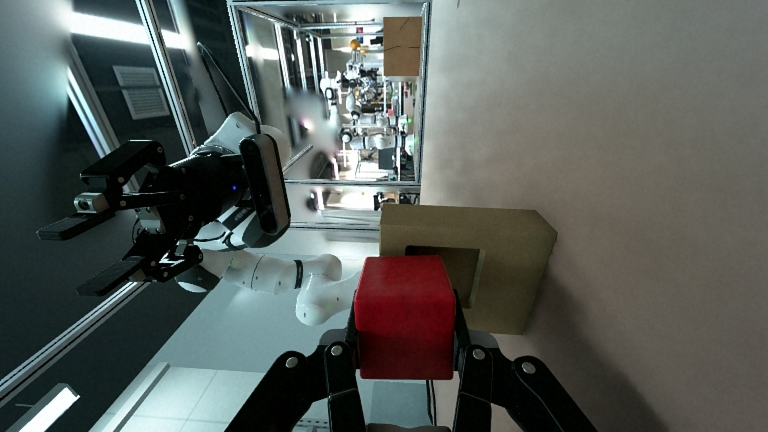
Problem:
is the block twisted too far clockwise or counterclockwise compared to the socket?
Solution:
counterclockwise
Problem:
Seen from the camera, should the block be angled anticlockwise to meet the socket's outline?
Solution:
No
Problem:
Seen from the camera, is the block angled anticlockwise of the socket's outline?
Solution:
Yes
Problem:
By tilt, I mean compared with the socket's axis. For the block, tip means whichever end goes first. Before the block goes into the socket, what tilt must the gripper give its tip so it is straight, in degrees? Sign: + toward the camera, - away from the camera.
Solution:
+11°
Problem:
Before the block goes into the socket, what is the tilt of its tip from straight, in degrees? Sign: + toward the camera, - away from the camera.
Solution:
-11°
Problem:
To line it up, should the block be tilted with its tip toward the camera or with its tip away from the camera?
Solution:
Tilt it 11° with its tip toward the camera.
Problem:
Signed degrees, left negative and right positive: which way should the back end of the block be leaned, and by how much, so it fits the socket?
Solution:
-2°
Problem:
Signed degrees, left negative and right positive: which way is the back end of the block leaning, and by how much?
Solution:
+2°
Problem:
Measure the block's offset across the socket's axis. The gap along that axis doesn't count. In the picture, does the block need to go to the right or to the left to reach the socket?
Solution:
It needs to go to the right.
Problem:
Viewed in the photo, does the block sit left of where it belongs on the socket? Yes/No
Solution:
Yes
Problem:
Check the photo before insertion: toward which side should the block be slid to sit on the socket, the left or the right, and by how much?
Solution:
The right, 25.4 mm
